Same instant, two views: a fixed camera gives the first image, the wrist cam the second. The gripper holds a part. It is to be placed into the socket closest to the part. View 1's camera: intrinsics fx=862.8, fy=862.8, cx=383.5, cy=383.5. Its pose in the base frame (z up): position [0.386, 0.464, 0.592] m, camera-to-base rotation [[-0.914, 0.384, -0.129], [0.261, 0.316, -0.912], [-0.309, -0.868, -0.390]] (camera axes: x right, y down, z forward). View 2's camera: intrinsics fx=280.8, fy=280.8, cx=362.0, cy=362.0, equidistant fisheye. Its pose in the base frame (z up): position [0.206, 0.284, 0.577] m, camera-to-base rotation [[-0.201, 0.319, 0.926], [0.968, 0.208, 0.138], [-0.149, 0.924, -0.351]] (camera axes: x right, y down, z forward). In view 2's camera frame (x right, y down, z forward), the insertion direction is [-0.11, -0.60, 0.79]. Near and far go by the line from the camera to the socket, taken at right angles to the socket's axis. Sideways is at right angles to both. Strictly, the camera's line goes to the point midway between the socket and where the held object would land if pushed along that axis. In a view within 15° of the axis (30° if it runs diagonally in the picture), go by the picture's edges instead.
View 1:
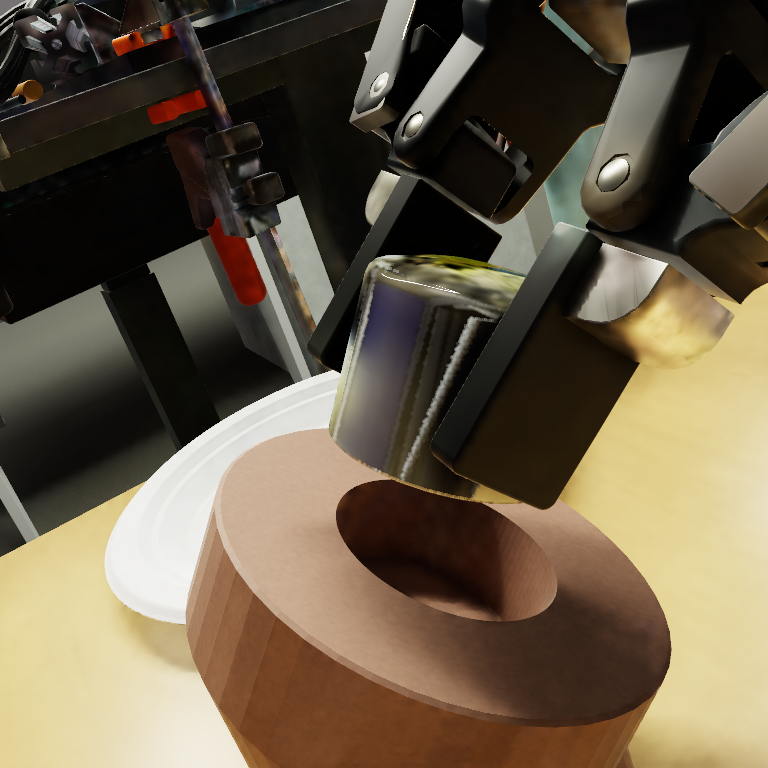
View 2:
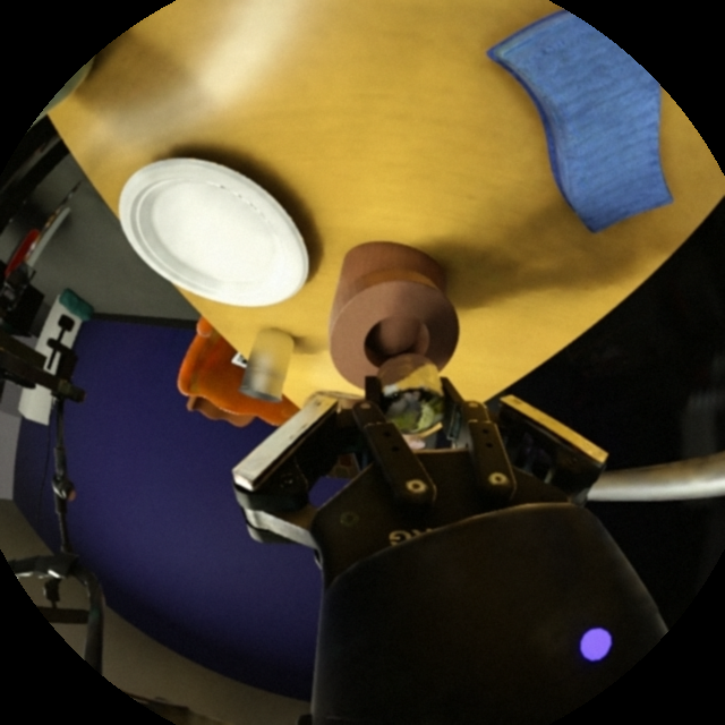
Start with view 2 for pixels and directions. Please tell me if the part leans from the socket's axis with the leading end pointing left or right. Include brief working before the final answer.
Leading end at (407, 378)
30 mm back along its center line: (412, 414)
If it were straight, that would be at (419, 414)
The difference has a component of 7.4 px left
At about 1.85 px/mm, that's 7.4 / 1.85 = 4.0 mm
Its tail end leans asin(4.0 / 30) = 8° that way, so its leading end points right
Final answer: right
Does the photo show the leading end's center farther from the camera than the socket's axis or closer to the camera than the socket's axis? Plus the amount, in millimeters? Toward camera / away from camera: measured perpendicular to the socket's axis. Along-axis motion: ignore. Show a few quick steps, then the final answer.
View 2: leading end at (407, 378), socket at (397, 344)
View 1: leading end at (439, 454), socket at (447, 542)
Let g be the gap along the axis, d the offset away from view 2's camera, and s the offset to the right in view 2
s ≈ -1.8 mm
In view 2 it looks 21.9 mm out along the axis: 0.59 g + 0.81 d + 0.01 s = 21.9
In view 1 it looks 13.2 mm out along the axis: 0.87 g - 0.44 d - 0.21 s = 13.2
Solving: g = 20.8 mm, d = 11.9 mm
Final answer: 11.9 mm farther
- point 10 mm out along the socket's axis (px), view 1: (464, 498)
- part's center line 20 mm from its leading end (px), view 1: (469, 342)
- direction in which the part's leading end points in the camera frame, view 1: [-0.23, 0.94, 0.25]
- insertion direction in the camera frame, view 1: [-0.30, 0.88, 0.36]
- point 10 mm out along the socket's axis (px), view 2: (400, 353)
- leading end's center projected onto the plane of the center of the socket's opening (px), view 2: (399, 359)
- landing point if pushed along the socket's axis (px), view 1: (401, 554)
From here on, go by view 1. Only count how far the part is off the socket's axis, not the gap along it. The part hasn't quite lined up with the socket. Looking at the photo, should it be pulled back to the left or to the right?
It should be pulled back to the right.
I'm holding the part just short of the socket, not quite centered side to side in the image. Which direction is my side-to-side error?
Leftward.
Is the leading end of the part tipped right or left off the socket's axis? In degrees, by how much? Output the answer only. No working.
6° right
